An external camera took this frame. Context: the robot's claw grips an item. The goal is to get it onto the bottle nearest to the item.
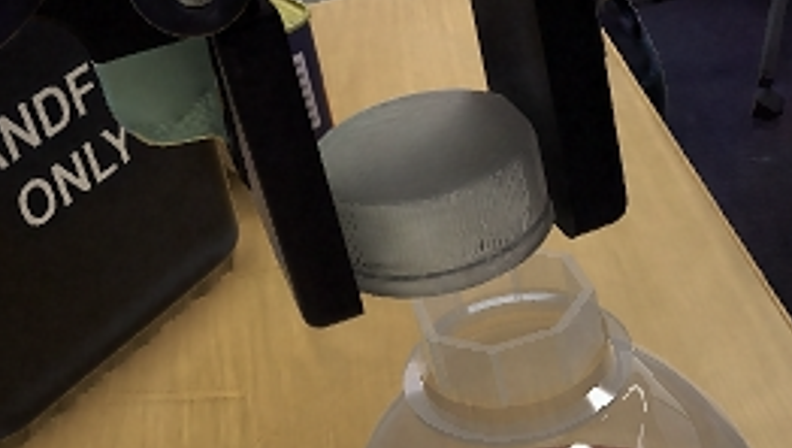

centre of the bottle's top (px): [500, 295]
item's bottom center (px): [436, 228]
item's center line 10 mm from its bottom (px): [420, 158]
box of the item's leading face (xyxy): [322, 166, 555, 299]
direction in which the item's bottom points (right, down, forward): [0.24, 0.83, 0.50]
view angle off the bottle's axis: 55°
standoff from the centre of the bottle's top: 12.5 mm
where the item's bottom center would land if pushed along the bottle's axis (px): [456, 309]
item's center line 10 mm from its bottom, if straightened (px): [419, 157]

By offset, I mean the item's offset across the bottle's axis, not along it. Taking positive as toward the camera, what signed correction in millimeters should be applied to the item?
-1.1 mm

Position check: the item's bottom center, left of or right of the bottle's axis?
left

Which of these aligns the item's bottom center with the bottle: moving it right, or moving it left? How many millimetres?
5.9 mm right
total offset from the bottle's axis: 6.0 mm
